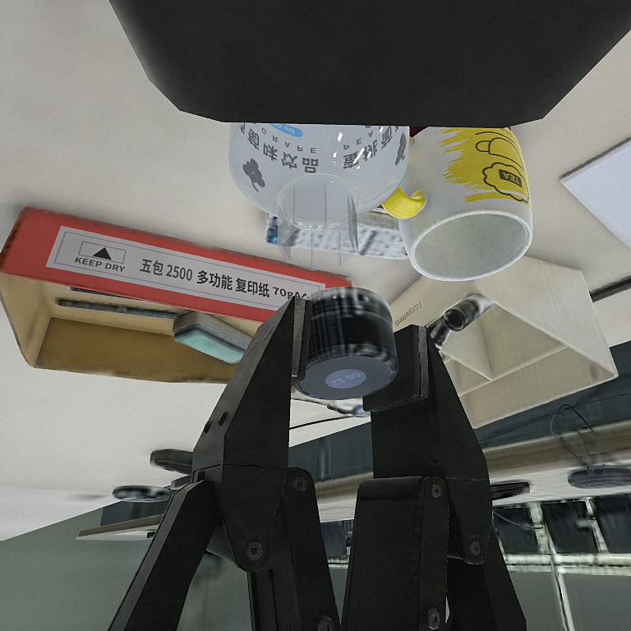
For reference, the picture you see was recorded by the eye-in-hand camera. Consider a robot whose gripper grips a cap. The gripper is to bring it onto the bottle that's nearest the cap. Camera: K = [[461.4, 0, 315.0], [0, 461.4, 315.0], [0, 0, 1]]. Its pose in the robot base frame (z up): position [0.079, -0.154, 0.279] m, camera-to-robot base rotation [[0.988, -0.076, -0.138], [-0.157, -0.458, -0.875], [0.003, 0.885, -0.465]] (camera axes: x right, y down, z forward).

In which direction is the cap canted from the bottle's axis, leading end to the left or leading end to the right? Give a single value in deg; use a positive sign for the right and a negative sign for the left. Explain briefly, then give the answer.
Leading end at (337, 318)
20 mm back along its center line: (345, 378)
If it were straight, that would be at (338, 382)
The difference has a component of 6.3 px to the right
At about 3.59 px/mm, that's 6.3 / 3.59 = 1.8 mm
Its back end leans asin(1.8 / 20) = 5° that way, so its leading end points to the left
So: -5
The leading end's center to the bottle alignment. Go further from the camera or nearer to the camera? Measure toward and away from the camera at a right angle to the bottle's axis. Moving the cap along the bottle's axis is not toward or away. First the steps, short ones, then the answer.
Leading end at (337, 318), bottle at (317, 249)
Gap along the axis ≈ 24.4 mm
Pushed straight on, it lands at (335, 252)
Its miss has a component of 3.2 px further from the camera
Scale that way ≈ 1.82 px/mm
Offset = 3.2 / 1.82 = 1.8 mm
So: nearer
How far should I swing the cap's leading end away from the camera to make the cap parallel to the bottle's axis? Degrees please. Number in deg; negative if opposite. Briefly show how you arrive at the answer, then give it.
If it were straight, the cap would be seen about 63° from end-on
It's seen about 56° from end-on
Its back end leans 63 - 56 = 7° nearer to the camera, so its leading end points further from the camera
So: -7
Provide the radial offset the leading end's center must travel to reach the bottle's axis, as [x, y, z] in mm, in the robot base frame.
[-5.3, 2.4, 0.0]
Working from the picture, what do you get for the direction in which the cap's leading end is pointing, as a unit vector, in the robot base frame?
[-0.10, -0.11, -0.99]
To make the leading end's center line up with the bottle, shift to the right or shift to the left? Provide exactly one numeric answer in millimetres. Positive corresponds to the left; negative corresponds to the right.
5.6
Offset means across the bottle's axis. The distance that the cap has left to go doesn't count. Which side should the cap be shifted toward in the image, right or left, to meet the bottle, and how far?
Left, 5.6 mm
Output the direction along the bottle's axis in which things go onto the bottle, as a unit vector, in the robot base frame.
[0.00, 0.00, -1.00]
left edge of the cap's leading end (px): (284, 323)
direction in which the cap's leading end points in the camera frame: [-0.09, -0.82, 0.57]
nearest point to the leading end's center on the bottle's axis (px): (318, 316)
